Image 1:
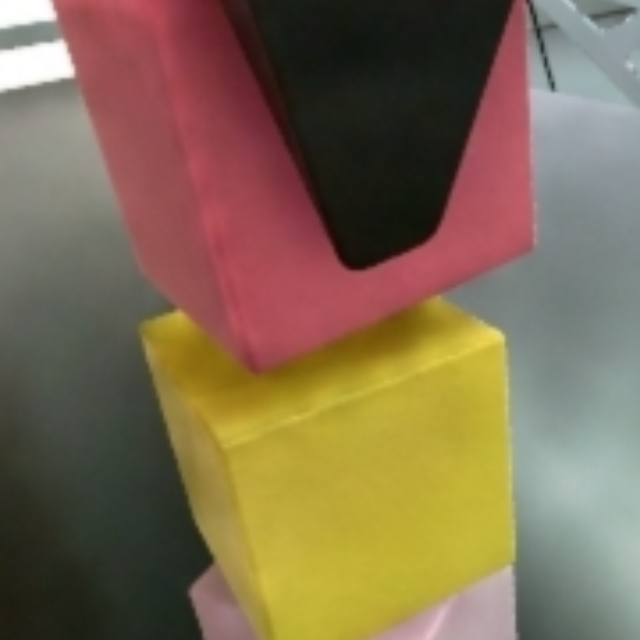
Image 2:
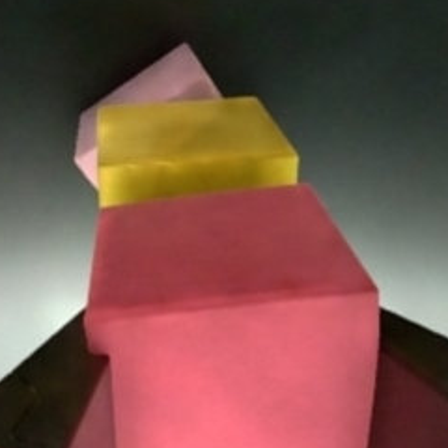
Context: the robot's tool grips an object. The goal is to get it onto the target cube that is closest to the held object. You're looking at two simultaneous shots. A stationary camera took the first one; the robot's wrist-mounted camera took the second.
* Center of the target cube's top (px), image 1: (305, 326)
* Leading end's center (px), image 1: (325, 265)
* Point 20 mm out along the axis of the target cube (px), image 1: (276, 165)
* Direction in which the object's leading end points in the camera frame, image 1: [0.15, 0.84, 0.53]
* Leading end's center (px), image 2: (211, 287)
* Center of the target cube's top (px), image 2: (199, 248)
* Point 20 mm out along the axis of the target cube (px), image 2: (216, 312)
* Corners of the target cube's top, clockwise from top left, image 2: (95, 165), (300, 152), (291, 321), (109, 334)
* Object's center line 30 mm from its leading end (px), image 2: (234, 402)
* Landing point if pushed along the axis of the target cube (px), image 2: (206, 268)
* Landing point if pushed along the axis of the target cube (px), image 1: (333, 312)
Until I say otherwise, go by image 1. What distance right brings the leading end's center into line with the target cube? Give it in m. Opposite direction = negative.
-0.004
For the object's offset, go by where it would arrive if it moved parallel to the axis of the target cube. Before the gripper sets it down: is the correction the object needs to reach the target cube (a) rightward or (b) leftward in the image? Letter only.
b
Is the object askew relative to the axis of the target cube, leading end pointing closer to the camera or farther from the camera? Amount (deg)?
Farther, 3°
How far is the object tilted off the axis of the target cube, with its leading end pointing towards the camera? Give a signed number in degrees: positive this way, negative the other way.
-3
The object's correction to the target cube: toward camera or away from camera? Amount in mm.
Toward camera, 3 mm.
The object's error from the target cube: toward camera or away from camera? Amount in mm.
Away from camera, 3 mm.
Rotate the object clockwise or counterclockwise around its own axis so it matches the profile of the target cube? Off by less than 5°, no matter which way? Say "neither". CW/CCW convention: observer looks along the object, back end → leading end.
neither
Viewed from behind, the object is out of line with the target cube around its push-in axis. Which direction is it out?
Counterclockwise
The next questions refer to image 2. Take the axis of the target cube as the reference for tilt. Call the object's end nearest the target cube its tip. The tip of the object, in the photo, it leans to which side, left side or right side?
right
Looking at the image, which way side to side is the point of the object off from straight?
Right
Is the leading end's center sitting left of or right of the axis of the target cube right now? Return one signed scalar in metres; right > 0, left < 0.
0.000
